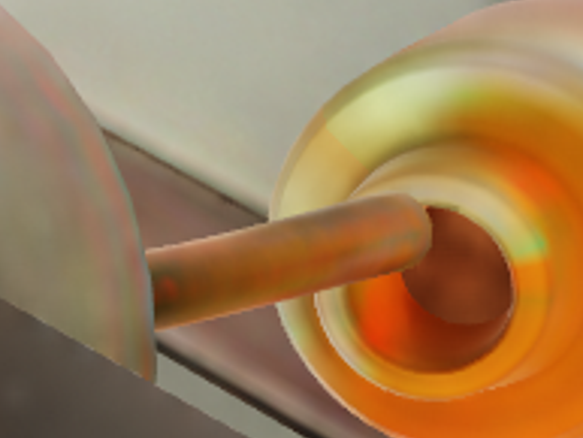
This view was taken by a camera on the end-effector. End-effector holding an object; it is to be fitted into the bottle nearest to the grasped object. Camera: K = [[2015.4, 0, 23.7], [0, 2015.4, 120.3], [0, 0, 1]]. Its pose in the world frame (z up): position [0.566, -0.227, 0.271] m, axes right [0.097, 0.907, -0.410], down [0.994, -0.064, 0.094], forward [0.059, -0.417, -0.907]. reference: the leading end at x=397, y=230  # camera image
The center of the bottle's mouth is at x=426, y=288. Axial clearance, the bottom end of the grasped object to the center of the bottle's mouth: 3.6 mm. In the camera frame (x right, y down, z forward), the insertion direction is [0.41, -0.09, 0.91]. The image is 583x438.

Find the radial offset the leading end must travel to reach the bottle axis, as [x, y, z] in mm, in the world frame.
[5.6, 1.2, 0.0]

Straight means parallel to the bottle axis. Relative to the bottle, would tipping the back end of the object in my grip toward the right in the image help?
Yes

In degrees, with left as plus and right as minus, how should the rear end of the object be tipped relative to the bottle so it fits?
-5°

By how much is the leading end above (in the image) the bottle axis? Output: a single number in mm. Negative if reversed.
5.5

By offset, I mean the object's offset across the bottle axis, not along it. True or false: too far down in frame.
False

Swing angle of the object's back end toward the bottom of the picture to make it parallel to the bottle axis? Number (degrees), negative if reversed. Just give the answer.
5

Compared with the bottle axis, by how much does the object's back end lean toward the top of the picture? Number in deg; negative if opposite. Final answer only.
5

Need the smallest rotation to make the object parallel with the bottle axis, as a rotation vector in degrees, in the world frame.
[-5, 5, 0]

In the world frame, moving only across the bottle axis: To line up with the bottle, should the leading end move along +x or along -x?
+x

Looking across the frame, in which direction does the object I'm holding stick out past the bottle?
To the left.

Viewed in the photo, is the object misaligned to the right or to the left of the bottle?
Left
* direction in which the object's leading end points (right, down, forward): [0.49, 0.00, 0.87]
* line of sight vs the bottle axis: 16°
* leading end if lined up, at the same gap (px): x=417, y=295
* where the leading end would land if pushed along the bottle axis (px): x=407, y=224
